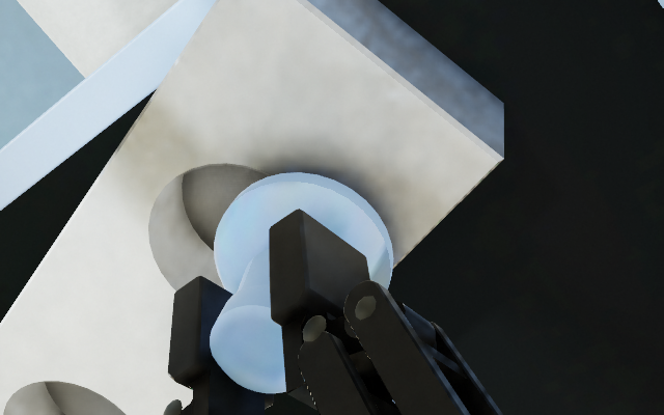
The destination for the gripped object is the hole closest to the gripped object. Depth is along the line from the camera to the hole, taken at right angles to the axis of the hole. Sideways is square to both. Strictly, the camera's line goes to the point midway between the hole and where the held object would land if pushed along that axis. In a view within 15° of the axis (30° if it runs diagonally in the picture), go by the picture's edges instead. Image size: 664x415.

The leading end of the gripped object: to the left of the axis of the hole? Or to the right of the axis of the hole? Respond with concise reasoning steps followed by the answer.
Leading end at (305,253), hole at (236,247)
Gap along the axis ≈ 0.8 mm
Pushed straight in, it lands at (306,251)
Its miss has a component of 64.6 px to the right
Scale that way ≈ 4.99 px/mm
Offset = 64.6 / 4.99 = 12.9 mm
Answer: right

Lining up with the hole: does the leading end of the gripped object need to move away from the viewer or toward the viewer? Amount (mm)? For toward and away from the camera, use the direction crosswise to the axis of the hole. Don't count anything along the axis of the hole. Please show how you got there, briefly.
Leading end at (305,253), hole at (236,247)
Gap along the axis ≈ 0.8 mm
Pushed straight in, it lands at (306,251)
Its miss has a component of 26.7 px toward the viewer
Scale that way ≈ 4.13 px/mm
Offset = 26.7 / 4.13 = 6.5 mm
Answer: away, 6.5 mm

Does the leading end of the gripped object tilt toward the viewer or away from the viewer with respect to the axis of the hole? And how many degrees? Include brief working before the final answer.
Leading end at (305,253)
30 mm back along its center line: (264,343)
If it were straight, that would be at (266,346)
The difference has a component of 2.0 px toward the viewer
At about 4.67 px/mm, that's 2.0 / 4.67 = 0.4 mm
Its back end leans asin(0.4 / 30) = 1° that way, so its leading end points away from the viewer
Answer: away, 1 degree
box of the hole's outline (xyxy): [148, 163, 326, 323]
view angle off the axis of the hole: 35 degrees
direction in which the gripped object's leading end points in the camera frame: [0.20, -0.44, 0.87]
